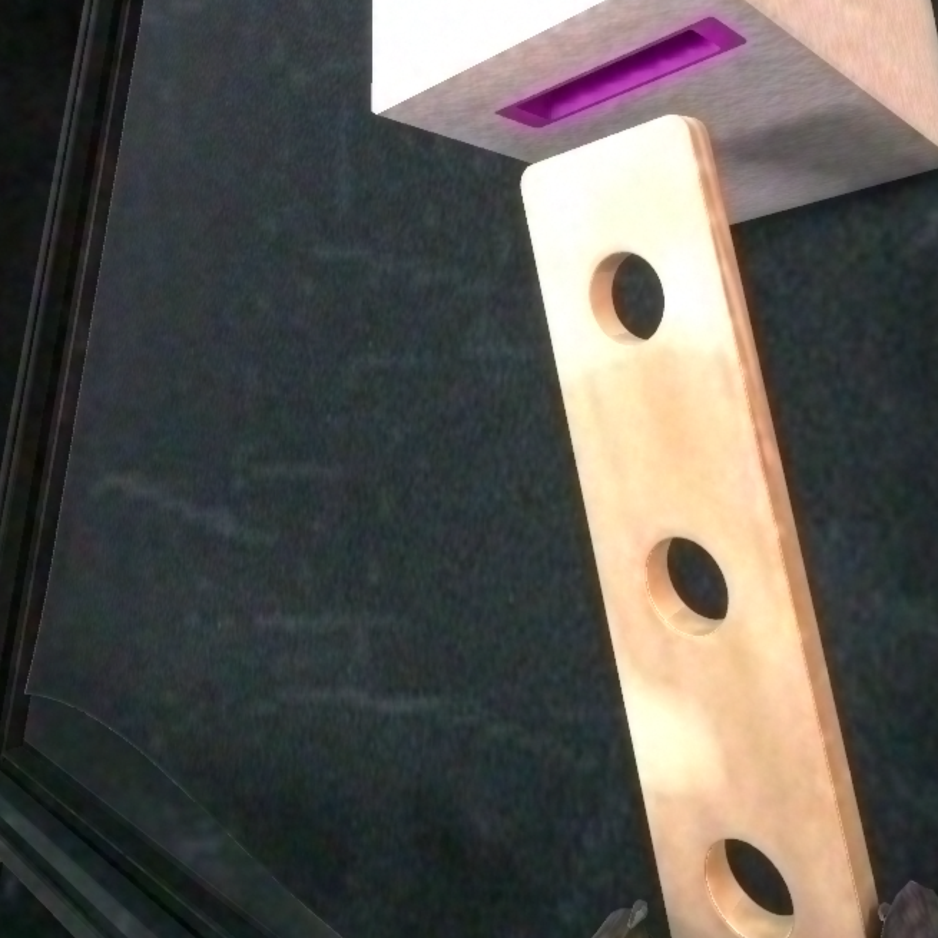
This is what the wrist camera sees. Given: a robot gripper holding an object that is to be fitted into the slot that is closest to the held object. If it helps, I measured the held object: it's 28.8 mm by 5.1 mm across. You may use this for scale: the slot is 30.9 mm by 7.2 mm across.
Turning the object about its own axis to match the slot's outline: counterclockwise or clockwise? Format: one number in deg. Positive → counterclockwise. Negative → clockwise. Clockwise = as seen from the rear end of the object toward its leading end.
0
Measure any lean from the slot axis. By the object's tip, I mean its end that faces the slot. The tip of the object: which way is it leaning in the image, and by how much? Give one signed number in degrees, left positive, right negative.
8°
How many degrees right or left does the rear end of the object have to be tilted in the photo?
8° left.
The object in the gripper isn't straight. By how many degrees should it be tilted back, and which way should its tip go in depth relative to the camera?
9°, tip away from the camera
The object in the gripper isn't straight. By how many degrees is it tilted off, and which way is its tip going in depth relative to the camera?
9°, tip toward the camera
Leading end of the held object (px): (605, 141)
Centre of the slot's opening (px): (613, 79)
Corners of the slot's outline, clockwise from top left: (514, 106), (690, 28), (722, 49), (550, 120)
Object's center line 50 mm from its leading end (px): (684, 520)
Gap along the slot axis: 9 mm
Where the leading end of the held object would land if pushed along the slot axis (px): (601, 80)
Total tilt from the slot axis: 12°
